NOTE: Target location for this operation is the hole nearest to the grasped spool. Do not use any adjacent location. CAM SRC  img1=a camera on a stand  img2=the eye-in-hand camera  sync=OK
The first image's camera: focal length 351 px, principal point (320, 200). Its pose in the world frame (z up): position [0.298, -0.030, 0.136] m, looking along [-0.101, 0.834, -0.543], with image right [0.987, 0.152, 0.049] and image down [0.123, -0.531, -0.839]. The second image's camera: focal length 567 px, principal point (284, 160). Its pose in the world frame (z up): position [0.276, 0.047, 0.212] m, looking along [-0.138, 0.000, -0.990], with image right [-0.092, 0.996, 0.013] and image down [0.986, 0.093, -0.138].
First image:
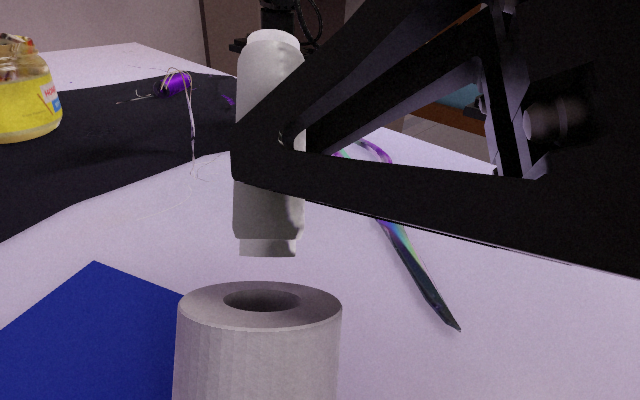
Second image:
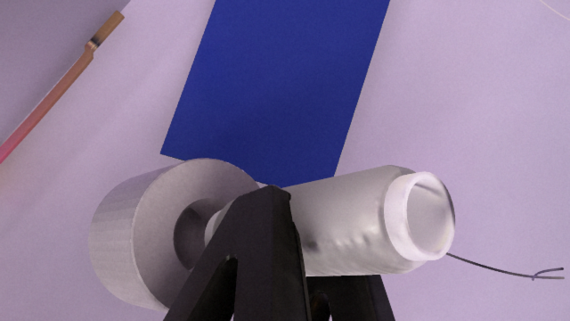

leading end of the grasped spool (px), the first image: (267, 256)
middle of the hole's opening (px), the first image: (263, 299)
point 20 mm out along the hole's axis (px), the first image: (268, 222)
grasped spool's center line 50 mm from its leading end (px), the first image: (272, 70)
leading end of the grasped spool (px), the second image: (229, 238)
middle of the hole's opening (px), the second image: (210, 237)
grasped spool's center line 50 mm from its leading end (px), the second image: (391, 219)
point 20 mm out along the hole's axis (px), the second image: (249, 236)
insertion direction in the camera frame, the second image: [-0.55, 0.13, 0.82]
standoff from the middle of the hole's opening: 11 mm
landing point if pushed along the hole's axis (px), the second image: (208, 239)
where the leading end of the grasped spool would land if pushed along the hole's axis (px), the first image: (264, 299)

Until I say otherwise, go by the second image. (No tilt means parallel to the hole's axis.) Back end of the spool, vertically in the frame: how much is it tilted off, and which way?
3.0°, up

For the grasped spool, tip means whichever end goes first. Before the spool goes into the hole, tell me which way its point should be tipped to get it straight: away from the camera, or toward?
Away

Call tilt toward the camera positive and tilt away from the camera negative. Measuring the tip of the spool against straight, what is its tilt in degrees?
+5.9°

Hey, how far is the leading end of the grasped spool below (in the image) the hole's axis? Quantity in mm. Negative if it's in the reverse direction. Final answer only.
0

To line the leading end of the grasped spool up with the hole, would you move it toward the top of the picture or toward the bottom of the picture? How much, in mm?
0 mm

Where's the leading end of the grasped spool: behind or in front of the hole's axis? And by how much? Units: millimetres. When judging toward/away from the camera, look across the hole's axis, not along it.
0 mm

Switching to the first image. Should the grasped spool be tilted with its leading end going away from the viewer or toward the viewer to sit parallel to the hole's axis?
away

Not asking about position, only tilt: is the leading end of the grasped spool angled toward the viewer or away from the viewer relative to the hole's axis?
toward

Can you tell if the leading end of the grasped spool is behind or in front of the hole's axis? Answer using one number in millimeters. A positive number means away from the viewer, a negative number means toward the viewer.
0
